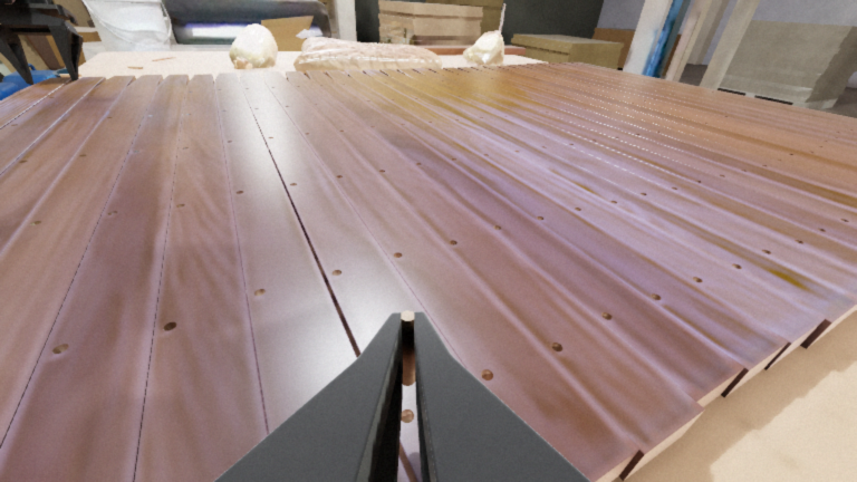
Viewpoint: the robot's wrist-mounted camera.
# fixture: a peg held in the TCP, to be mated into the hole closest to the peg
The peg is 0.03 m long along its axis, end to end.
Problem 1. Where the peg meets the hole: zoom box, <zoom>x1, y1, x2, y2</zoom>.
<zoom>320, 300, 460, 440</zoom>
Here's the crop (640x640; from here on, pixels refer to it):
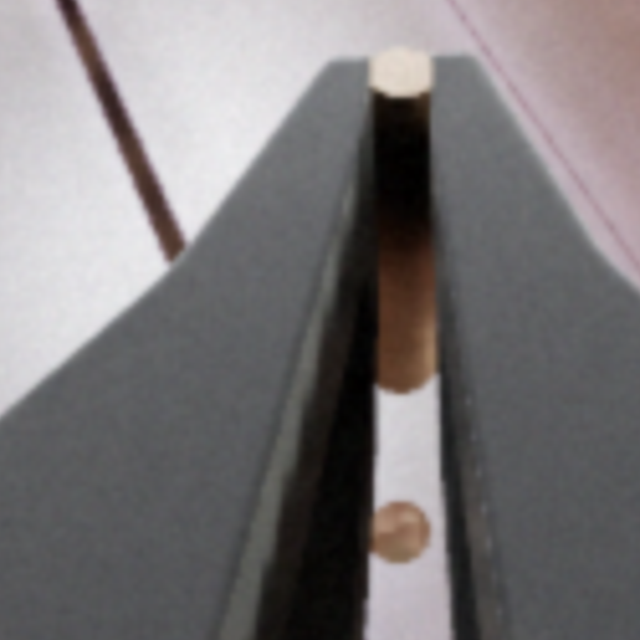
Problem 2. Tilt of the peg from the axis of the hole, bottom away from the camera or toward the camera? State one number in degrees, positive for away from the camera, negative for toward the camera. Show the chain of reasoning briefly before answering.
If it were straight, the peg would be seen about 34° from end-on
It's seen about 38° from end-on
Its top leans 38 - 34 = 4° away from the camera, so its bottom points toward the camera
=> -4
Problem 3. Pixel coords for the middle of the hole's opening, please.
(398, 531)
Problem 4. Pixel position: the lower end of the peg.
(401, 368)
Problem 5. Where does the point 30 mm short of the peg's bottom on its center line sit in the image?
(402, 71)
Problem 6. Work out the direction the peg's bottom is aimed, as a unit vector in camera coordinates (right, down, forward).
[-0.03, 0.86, 0.50]
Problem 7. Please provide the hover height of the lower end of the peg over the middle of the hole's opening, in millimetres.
21.9 mm
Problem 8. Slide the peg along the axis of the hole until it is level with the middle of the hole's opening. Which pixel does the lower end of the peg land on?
(396, 525)
